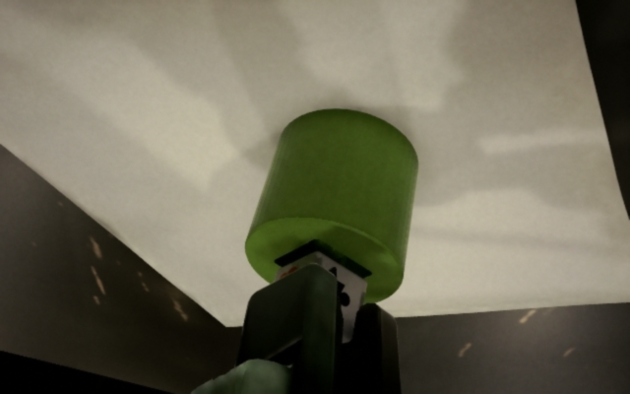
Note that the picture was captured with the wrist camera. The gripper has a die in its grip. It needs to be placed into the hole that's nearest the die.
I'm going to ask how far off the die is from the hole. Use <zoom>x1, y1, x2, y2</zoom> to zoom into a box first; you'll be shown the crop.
<zoom>230, 170, 400, 340</zoom>
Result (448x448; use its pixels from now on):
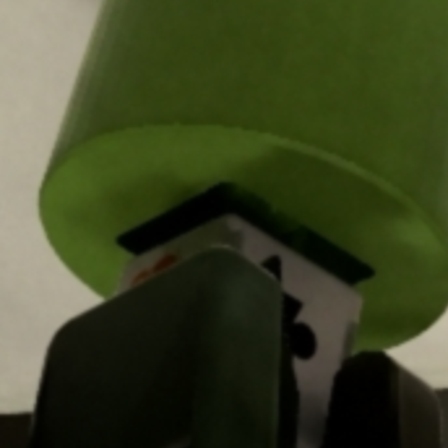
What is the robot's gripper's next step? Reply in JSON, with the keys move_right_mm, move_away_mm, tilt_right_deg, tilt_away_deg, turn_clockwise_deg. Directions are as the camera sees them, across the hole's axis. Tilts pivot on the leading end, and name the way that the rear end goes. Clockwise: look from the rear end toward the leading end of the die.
{"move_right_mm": -0.4, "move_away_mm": 0.1, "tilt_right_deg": 1, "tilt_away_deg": -1, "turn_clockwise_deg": 0}
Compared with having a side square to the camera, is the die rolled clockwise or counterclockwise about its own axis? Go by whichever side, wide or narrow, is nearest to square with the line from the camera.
Clockwise
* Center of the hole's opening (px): [242, 256]
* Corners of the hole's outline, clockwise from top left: [109, 240], [229, 178], [381, 273], [254, 325]
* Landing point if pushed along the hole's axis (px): [247, 257]
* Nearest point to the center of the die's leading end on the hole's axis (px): [238, 274]
